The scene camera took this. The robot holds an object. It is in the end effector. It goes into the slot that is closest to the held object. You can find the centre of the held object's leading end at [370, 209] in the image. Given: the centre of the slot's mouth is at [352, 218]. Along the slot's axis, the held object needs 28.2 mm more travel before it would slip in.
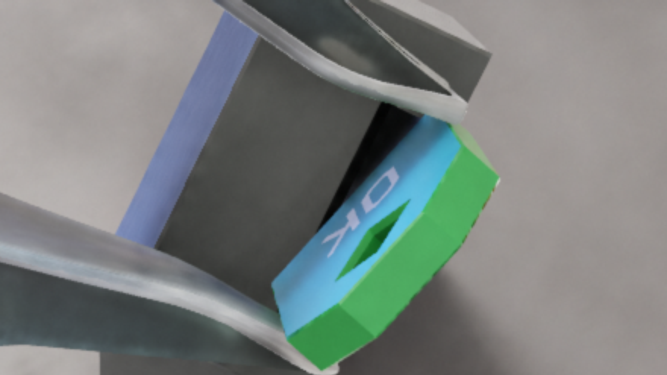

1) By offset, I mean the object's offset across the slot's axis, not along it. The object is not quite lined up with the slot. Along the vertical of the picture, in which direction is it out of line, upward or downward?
Upward

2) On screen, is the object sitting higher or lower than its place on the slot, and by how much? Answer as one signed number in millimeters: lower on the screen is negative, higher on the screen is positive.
+7.3 mm

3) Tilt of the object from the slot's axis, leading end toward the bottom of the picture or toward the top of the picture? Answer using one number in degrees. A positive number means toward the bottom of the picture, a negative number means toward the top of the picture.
2

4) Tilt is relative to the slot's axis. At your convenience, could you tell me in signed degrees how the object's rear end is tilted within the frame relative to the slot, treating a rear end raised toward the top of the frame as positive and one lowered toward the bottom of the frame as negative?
+2°

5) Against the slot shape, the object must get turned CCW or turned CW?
CCW

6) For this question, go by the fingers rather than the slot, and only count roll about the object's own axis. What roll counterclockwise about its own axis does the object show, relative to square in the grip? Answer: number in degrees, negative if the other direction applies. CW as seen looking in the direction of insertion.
-15

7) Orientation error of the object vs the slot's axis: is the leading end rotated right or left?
Right

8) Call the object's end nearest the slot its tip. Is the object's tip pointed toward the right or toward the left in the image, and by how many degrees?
Toward the right, 4°
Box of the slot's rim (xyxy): [275, 100, 430, 334]
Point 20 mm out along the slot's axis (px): [376, 252]
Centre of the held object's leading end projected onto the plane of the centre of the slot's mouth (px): [336, 163]
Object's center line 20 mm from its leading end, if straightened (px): [397, 246]
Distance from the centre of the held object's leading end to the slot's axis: 7.6 mm
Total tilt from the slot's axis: 5°
